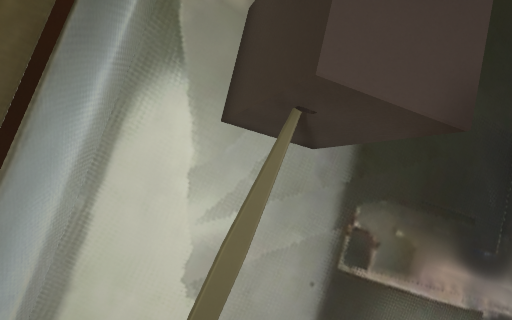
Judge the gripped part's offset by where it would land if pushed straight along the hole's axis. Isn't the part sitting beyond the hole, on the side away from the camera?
No
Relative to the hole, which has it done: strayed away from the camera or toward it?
toward
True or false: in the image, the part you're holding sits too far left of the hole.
True
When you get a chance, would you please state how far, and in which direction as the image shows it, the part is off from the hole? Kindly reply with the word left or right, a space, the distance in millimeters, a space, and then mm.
left 2.2 mm
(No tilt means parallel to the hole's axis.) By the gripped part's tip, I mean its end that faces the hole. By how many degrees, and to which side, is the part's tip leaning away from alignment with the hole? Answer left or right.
11 degrees, right
